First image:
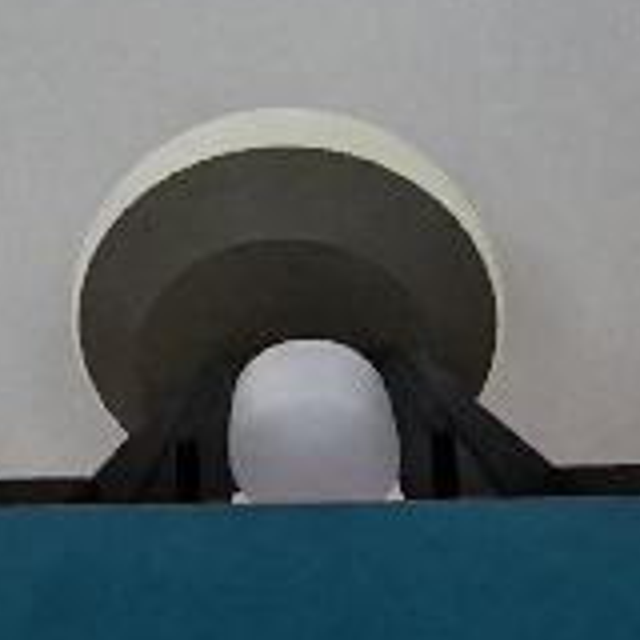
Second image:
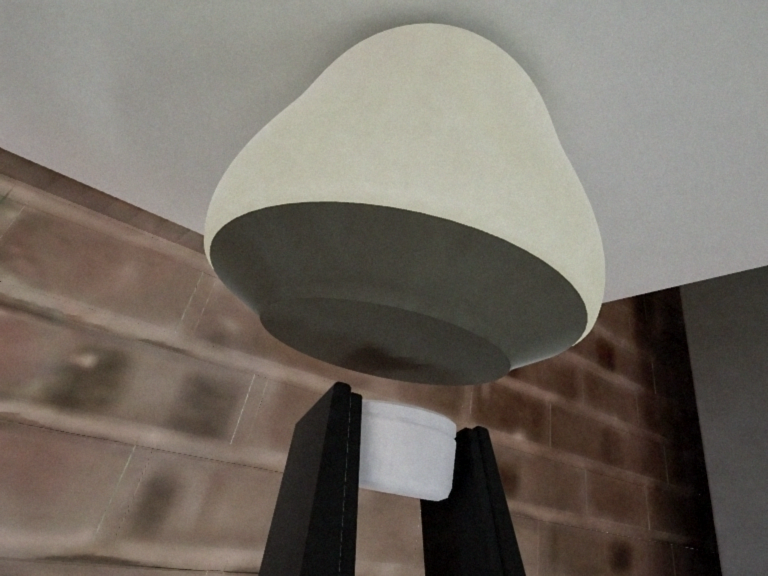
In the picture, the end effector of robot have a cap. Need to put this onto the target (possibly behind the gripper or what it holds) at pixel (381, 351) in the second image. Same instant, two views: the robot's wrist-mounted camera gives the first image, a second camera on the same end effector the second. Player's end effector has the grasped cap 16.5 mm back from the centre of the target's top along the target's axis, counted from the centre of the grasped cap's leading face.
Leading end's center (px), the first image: (309, 405)
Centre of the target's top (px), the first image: (282, 373)
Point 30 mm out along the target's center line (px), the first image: (286, 477)
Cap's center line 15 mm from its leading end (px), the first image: (313, 457)
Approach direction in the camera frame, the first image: [0.07, -0.38, 0.92]
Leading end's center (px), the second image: (395, 415)
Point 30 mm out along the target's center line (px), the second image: (358, 465)
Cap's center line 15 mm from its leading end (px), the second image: (387, 478)
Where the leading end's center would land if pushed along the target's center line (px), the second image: (406, 355)
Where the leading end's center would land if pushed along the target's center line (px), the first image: (304, 355)
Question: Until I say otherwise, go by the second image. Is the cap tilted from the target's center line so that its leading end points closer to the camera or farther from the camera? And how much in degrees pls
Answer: Farther, 4.4°
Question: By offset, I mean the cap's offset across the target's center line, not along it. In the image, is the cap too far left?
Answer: No
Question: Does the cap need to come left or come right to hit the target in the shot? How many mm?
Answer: Left, 7.1 mm
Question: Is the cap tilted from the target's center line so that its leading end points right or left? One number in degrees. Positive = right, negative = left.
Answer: -2.0
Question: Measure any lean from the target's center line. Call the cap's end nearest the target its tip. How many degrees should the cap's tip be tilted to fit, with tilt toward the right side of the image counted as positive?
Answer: 2.0°
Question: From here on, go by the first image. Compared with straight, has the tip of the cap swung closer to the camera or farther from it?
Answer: farther
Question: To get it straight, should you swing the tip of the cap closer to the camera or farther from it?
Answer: closer
